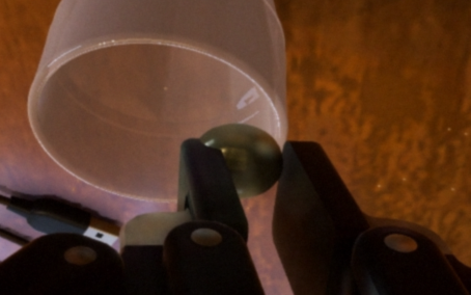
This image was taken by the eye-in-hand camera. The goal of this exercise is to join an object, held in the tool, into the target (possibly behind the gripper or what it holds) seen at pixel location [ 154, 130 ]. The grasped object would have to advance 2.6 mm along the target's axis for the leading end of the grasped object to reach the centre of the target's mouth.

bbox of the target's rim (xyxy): [36, 45, 276, 198]
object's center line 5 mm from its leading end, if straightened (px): (235, 169)
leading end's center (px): (237, 148)
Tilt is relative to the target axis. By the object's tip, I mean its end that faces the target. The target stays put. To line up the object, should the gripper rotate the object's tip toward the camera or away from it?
Rotate the tip 6° toward the camera.
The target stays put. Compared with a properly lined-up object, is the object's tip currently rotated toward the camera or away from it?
The tip is rotated 6° away from the camera.
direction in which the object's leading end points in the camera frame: [0.18, -0.72, 0.67]
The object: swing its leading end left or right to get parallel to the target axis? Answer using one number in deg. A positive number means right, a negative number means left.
0
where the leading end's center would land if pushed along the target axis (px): (238, 138)
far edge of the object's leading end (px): (232, 177)
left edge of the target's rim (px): (37, 117)
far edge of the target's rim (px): (150, 197)
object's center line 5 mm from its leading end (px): (236, 167)
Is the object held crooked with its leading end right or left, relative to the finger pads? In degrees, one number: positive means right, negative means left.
9
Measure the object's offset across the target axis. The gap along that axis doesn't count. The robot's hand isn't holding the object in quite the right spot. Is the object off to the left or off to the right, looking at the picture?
It's off to the right.
